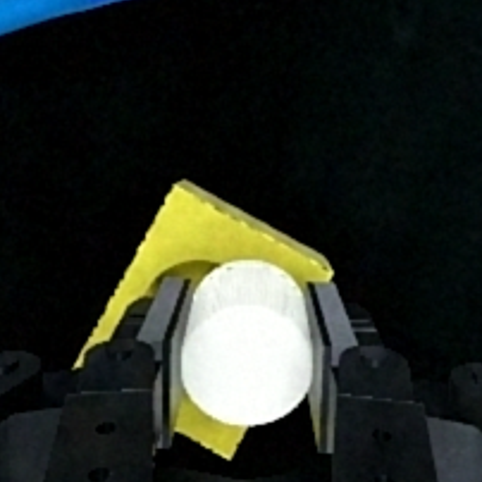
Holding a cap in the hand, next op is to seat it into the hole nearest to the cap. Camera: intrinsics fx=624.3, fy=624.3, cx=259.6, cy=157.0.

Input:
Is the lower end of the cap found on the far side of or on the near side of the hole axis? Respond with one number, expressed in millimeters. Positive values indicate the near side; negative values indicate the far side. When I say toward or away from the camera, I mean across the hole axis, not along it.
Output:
6

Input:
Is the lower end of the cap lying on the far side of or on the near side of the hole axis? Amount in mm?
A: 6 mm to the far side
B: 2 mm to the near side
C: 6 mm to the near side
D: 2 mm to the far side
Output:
C

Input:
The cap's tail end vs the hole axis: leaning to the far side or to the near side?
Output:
Far side

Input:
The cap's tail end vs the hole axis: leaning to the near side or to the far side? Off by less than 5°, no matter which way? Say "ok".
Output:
Far side
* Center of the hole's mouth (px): [198, 319]
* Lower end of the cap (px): [248, 313]
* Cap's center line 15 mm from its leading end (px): [247, 344]
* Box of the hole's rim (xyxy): [138, 260, 257, 378]
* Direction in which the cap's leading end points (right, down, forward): [-0.01, -0.23, 0.97]
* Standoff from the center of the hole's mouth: 6 mm
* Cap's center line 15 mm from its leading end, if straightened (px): [247, 330]
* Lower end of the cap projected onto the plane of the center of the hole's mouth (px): [248, 307]
